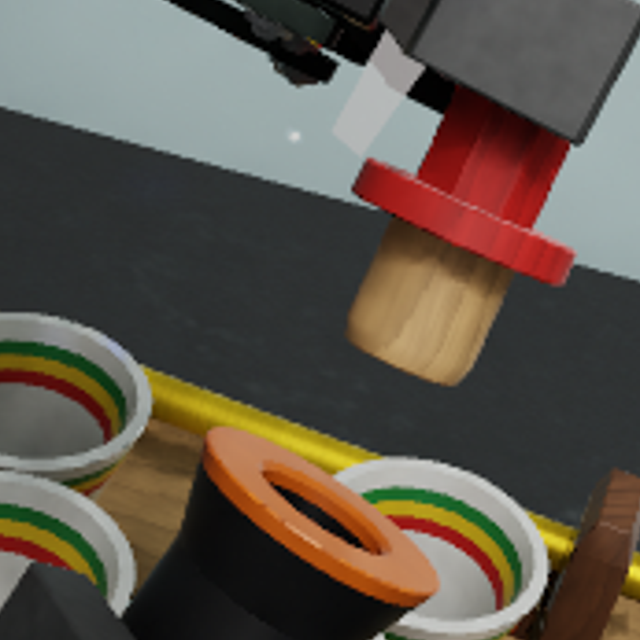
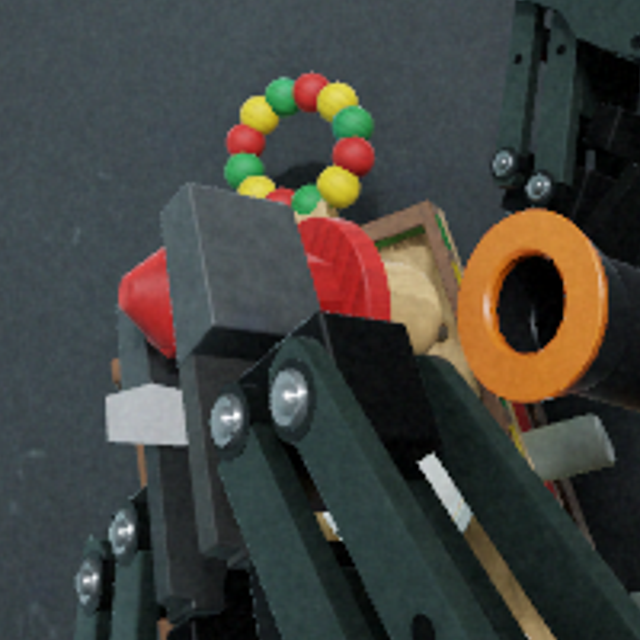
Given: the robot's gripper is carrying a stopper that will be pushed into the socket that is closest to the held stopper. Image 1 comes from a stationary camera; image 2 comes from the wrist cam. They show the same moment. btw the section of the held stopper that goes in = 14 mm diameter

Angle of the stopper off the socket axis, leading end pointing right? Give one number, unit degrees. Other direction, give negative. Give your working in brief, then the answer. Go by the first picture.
Leading end at (400, 361)
20 mm back along its center line: (480, 186)
If it were straight, that would be at (510, 203)
The difference has a component of 34.6 px left
At about 9.68 px/mm, that's 34.6 / 9.68 = 3.6 mm
Its back end leans asin(3.6 / 20) = 10° that way, so its leading end points right
So: 10
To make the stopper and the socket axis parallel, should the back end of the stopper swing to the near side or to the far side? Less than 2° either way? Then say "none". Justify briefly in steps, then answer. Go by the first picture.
If it were straight, the stopper would be seen about 82° from end-on
It's seen about 83° from end-on
Its back end leans 83 - 82 = 1° to the far side, so its leading end points to the near side
So: none
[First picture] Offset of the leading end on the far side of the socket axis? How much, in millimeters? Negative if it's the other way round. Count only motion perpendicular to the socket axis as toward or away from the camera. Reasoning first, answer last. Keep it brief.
The first picture: leading end at (400, 361), socket at (325, 507)
The second picture: leading end at (410, 314), socket at (522, 302)
Let g be the gap along the axis, d the offset away from the first picture's camera, and s the offset to the right in the first picture
s ≈ -2.3 mm
In the first picture it looks 16.4 mm out along the axis: 0.97 g + 0.22 d = 16.4
In the second picture it looks 6.6 mm across the axis (down is positive): 0.6 d - 0.8 s = 6.6
Solving: g = 15.1 mm, d = 7.9 mm
So: 7.9
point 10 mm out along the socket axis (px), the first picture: (383, 425)
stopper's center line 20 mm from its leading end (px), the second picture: (297, 305)
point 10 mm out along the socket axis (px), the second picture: (471, 285)
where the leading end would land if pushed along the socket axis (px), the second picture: (488, 337)
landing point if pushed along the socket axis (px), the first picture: (316, 480)
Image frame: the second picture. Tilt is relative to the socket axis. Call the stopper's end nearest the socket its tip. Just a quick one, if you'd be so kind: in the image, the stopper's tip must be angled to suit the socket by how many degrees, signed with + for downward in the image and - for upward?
+9°
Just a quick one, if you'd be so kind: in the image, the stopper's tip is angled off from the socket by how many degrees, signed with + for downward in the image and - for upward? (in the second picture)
-9°
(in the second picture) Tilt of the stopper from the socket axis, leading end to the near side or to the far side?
far side
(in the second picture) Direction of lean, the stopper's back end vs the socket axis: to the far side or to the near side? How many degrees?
5° to the near side
